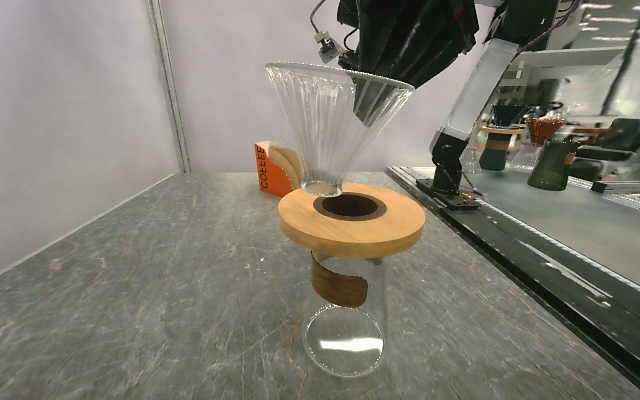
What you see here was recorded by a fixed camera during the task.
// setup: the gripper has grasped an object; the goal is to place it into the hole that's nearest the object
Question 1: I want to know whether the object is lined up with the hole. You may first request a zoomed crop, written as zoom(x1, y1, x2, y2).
zoom(190, 0, 460, 270)
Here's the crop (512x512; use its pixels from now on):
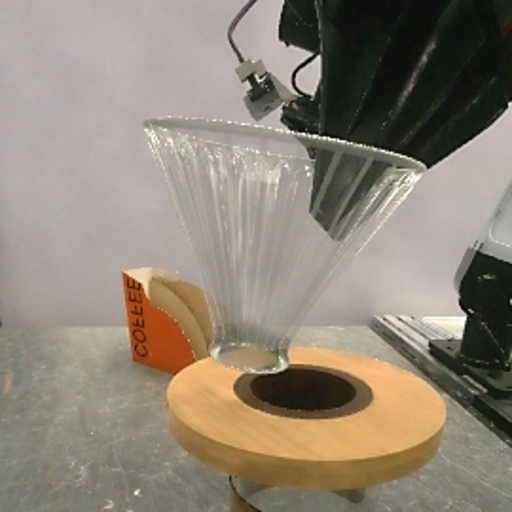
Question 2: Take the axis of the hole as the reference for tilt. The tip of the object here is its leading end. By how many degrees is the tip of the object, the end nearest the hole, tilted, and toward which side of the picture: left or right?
7.8° to the left
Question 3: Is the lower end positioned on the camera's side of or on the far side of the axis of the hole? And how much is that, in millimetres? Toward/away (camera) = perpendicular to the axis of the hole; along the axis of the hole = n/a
11.3 mm to the camera's side
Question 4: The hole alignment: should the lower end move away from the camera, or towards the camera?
away
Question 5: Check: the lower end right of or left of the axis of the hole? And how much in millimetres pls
23.3 mm left
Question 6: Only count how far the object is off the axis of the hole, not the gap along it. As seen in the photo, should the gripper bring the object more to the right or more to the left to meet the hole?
It should bring it more to the right.
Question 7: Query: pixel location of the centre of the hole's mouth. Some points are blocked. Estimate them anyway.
(302, 387)
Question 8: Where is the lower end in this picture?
(249, 358)
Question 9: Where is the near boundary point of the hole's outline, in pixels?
(304, 410)
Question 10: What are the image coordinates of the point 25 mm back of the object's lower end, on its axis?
(258, 299)
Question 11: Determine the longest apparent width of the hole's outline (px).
105
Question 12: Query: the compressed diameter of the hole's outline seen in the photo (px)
41
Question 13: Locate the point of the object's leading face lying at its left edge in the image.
(209, 351)
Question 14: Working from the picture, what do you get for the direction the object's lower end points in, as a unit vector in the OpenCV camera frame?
[-0.15, 0.91, 0.39]
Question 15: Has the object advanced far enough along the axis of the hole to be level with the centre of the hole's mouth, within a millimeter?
no
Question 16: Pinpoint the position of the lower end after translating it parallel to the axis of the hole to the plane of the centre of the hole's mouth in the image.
(248, 395)
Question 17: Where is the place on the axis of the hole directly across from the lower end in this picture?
(304, 352)
